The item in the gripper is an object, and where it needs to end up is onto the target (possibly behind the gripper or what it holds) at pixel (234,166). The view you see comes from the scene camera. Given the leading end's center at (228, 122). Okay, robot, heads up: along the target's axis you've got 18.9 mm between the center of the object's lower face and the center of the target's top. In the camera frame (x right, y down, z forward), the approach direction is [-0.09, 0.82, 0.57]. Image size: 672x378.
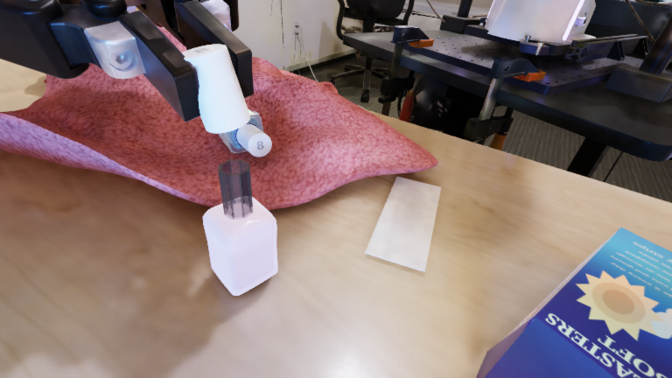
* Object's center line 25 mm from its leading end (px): (204, 57)
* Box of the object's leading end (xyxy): [205, 113, 250, 133]
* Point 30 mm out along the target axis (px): (226, 97)
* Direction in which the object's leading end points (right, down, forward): [0.14, 0.79, 0.60]
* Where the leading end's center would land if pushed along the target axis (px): (232, 163)
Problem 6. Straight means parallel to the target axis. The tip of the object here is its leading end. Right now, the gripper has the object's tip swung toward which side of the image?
Right
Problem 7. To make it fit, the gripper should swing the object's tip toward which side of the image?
Left
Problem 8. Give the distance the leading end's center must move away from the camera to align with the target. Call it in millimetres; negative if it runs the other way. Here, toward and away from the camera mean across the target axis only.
-3
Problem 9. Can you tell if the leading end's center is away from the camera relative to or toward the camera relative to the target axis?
Away
